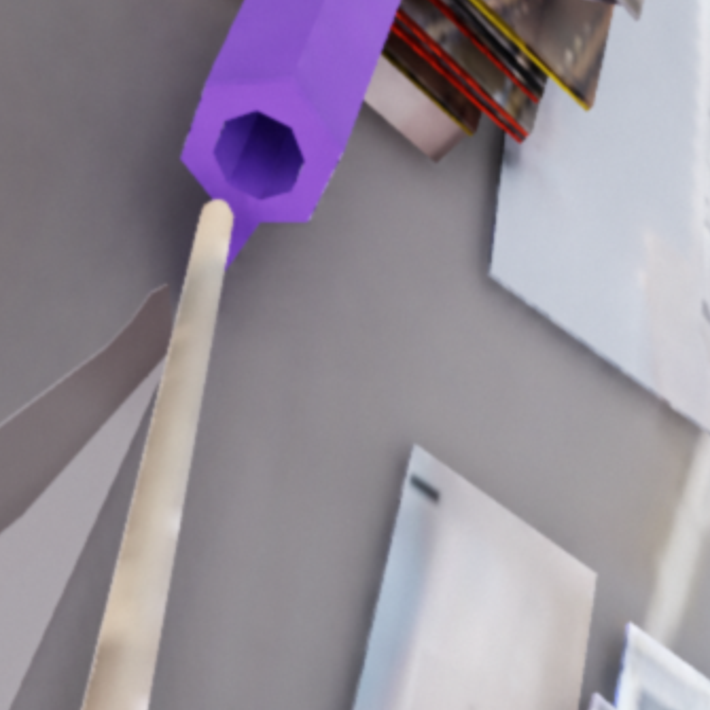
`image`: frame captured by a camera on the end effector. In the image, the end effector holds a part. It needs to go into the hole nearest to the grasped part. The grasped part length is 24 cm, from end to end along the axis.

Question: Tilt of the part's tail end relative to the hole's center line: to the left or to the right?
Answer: right

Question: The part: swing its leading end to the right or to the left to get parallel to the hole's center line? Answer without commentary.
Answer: right

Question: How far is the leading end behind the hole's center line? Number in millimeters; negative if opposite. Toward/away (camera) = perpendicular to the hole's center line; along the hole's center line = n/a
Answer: 5

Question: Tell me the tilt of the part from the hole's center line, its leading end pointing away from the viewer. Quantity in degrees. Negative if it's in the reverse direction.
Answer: 2

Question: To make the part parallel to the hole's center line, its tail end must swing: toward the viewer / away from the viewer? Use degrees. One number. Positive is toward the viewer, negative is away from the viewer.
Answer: -2
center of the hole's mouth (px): [258, 156]
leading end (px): [218, 208]
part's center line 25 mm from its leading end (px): [177, 406]
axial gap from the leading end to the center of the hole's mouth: 3 mm
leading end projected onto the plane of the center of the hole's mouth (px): [226, 190]
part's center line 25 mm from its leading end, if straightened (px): [136, 398]
